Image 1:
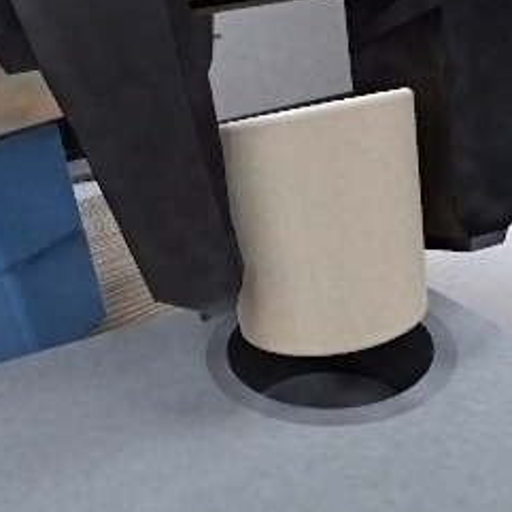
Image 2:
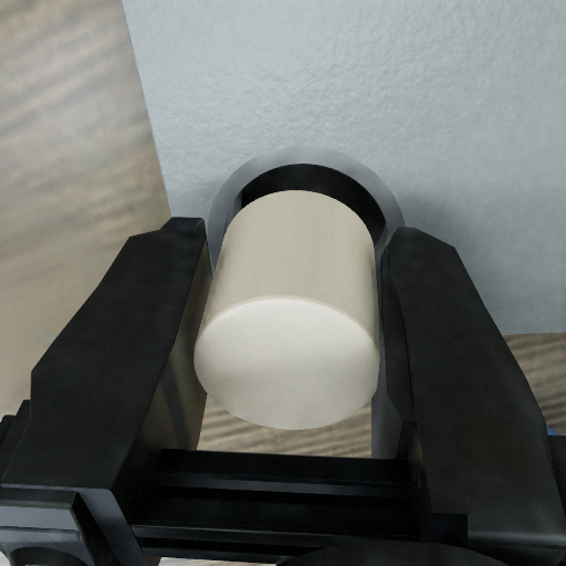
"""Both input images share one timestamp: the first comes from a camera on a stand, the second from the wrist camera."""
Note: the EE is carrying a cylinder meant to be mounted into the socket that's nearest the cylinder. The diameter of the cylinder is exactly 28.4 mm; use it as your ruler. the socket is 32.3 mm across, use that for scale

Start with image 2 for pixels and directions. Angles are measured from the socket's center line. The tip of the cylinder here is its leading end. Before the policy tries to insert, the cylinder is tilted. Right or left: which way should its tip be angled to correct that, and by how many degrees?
Right, 5.0 degrees
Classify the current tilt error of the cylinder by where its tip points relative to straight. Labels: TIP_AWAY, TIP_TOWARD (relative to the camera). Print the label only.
TIP_TOWARD
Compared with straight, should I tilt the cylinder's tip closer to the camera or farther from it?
Farther from the camera.
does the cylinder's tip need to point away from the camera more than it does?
yes
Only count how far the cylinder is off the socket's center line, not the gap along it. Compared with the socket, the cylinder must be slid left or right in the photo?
Right
